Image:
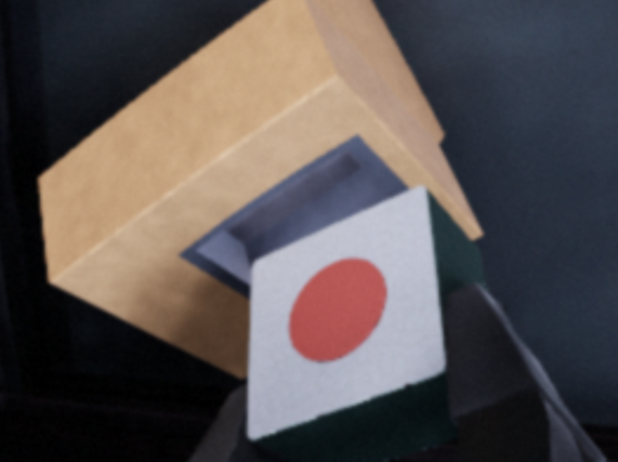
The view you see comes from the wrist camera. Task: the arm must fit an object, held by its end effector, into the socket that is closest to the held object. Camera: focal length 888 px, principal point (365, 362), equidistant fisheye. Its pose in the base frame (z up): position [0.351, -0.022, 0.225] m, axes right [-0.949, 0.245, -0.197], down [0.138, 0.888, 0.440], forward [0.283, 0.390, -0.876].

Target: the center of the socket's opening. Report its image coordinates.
(298, 223)

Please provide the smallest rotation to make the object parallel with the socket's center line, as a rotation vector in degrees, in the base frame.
[-5, -11, 7]

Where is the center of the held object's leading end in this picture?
(365, 253)

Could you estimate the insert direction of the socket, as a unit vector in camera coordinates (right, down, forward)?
[-0.29, -0.82, 0.48]

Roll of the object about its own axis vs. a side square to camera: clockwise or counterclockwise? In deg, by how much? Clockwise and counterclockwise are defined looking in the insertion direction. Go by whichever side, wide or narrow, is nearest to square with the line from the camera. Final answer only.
29.9 degrees counterclockwise

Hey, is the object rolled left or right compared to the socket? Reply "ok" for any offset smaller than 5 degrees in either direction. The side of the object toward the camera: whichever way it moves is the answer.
ok

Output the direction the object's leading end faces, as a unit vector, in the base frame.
[0.08, -0.56, -0.82]

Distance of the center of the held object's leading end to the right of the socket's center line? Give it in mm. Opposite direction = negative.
10.0

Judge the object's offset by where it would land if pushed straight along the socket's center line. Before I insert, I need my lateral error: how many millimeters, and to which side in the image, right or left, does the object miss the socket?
10.0 mm, right

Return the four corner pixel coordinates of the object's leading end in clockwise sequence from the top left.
(251, 261), (425, 182), (479, 245), (315, 313)

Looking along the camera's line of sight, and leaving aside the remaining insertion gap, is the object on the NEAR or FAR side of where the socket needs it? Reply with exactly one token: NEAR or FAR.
NEAR

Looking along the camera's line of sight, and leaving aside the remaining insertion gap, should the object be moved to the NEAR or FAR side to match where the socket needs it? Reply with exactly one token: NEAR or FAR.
FAR

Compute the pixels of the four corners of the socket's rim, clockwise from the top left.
(193, 249), (346, 146), (400, 200), (258, 290)

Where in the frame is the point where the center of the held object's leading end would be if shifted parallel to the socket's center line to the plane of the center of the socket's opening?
(336, 178)

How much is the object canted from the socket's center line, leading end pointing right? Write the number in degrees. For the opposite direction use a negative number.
13.7

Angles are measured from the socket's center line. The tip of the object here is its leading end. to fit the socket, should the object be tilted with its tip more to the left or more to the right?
left

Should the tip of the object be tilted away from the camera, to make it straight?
No

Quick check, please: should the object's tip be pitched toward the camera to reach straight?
Yes

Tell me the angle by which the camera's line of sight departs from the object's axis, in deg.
51.4

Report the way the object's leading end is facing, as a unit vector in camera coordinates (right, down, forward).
[-0.05, -0.85, 0.52]

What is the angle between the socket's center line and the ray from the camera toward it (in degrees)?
51.2
